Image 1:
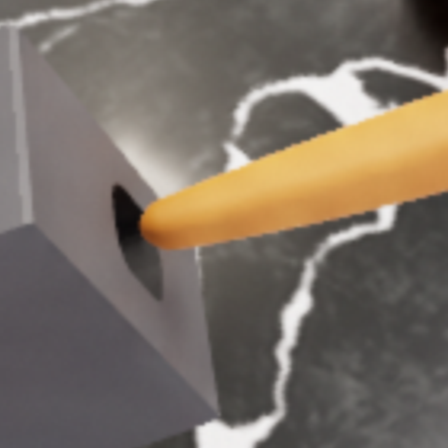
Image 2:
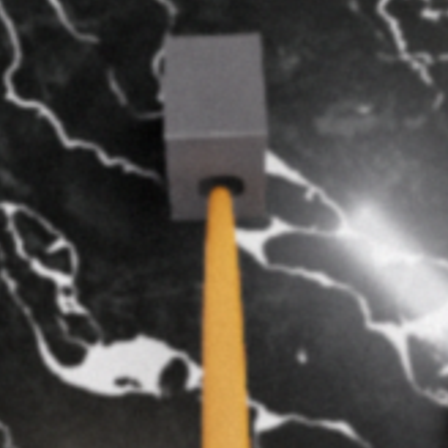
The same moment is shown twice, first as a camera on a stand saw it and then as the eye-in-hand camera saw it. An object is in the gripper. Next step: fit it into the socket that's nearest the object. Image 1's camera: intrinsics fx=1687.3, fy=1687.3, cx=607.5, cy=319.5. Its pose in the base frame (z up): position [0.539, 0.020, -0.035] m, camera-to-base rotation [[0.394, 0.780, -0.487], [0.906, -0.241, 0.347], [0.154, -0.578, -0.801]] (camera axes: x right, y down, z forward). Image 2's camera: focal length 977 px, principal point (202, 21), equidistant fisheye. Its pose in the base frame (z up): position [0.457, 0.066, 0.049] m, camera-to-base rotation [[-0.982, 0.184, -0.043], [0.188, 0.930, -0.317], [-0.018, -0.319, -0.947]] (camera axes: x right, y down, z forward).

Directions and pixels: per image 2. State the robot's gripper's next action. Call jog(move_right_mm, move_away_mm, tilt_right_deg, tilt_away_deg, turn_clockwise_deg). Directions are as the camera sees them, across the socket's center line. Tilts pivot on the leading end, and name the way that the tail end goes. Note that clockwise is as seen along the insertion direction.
jog(0.3, 1.5, 1, -3, 0)
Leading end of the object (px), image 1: (141, 232)
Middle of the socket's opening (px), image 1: (139, 242)
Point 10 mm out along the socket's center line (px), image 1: (251, 202)
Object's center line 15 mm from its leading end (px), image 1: (315, 178)
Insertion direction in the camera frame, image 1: [-0.94, 0.33, 0.07]
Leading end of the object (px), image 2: (219, 187)
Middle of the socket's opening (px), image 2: (221, 187)
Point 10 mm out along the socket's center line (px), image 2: (222, 230)
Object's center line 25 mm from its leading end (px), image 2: (222, 302)
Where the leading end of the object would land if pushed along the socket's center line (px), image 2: (219, 183)
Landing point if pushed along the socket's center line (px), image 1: (131, 236)
